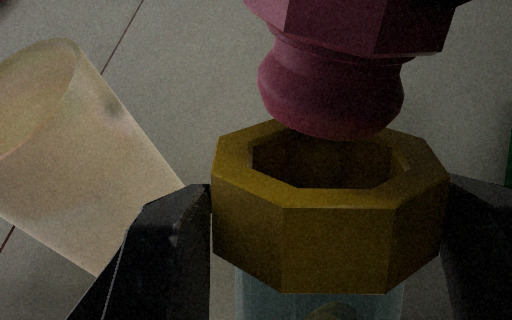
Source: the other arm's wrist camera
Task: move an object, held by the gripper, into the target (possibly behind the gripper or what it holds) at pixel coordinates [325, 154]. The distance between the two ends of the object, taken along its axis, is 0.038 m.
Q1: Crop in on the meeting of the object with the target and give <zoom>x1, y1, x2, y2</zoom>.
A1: <zoom>222, 0, 512, 290</zoom>
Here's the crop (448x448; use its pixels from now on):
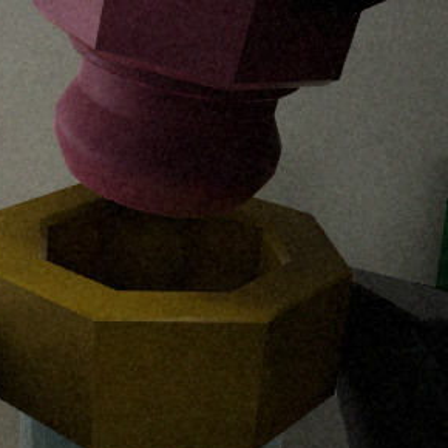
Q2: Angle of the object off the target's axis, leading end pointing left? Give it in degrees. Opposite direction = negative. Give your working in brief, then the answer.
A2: Leading end at [156, 172]
10 mm back along its center line: [179, 76]
If it were straight, that would be at [162, 71]
The difference has a component of 17.2 px right
At about 10.76 px/mm, that's 17.2 / 10.76 = 1.6 mm
Its back end leans asin(1.6 / 10) = 9° that way, so its leading end points left
Answer: 9
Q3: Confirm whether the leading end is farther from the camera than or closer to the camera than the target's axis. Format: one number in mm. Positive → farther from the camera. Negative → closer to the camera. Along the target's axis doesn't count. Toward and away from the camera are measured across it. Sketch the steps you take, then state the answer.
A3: Leading end at [156, 172], target at [160, 238]
Gap along the axis ≈ 7.1 mm
Pushed straight in, it lands at [153, 238]
Its miss has a component of 0.9 px closer to the camera
Scale that way ≈ 3.79 px/mm
Offset = 0.9 / 3.79 = 0.2 mm
Answer: -0.2
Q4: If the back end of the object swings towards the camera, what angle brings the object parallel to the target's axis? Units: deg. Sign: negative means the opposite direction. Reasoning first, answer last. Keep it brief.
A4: Leading end at [156, 172]
10 mm back along its center line: [179, 76]
If it were straight, that would be at [162, 71]
The difference has a component of 2.5 px closer to the camera
At about 2.38 px/mm, that's 2.5 / 2.38 = 1.1 mm
Its back end leans asin(1.1 / 10) = 6° that way, so its leading end points farther from the camera
Answer: -6
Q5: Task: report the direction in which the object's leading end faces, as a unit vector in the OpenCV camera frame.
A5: [-0.15, 0.85, 0.50]
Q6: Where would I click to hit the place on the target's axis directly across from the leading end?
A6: [164, 172]
